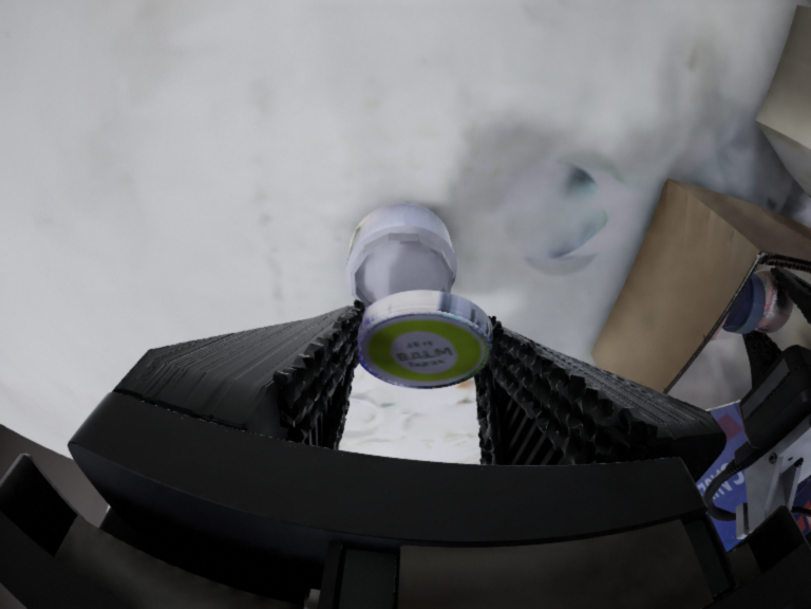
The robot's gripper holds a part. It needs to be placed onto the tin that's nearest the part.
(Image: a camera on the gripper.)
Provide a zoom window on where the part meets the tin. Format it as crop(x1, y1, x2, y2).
crop(340, 200, 550, 410)
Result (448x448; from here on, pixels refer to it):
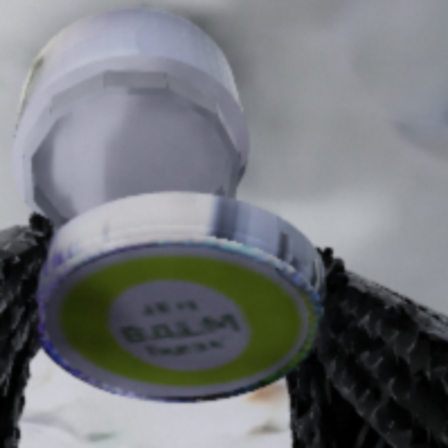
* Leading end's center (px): (178, 294)
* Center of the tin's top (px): (131, 180)
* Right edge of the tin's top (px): (242, 171)
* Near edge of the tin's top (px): (122, 84)
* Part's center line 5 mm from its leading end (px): (176, 323)
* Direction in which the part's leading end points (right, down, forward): [0.08, -0.73, 0.68]
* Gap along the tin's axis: 21.7 mm
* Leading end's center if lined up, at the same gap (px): (136, 277)
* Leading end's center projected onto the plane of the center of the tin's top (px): (167, 197)

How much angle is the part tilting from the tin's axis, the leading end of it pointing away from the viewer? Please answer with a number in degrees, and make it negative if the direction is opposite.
-6

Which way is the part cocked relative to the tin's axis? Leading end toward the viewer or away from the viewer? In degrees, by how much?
6 degrees toward

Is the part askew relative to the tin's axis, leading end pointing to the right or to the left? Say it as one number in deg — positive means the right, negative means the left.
8

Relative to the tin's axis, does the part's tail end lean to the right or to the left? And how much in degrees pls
8 degrees left

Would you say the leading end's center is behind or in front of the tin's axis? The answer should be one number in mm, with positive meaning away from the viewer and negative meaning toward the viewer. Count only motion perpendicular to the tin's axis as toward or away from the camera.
4.1

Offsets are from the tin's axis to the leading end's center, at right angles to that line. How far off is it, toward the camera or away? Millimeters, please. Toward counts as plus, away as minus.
-4.1 mm
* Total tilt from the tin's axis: 10 degrees
